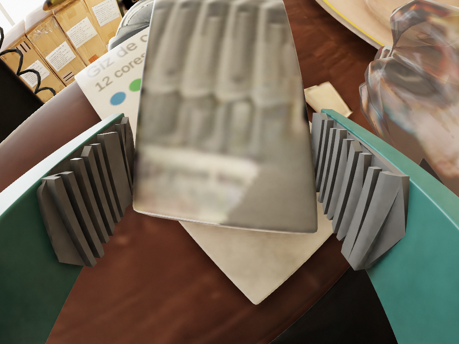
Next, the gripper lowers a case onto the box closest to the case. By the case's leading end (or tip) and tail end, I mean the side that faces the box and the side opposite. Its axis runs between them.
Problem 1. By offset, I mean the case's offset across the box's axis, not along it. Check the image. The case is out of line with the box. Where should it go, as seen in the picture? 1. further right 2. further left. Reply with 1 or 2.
2
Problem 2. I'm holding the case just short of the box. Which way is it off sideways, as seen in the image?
Right.
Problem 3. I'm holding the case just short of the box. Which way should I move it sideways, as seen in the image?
Left.
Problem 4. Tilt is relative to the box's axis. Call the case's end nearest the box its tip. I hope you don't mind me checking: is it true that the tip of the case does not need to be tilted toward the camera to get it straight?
No
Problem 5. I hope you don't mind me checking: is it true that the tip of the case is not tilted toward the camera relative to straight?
Yes
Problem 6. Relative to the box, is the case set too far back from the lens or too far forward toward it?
Too far forward toward the lens, 13 mm.
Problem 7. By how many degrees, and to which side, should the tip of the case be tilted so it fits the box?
2° to the left
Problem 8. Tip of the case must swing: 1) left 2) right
1
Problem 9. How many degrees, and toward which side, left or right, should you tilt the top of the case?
2 degrees, right
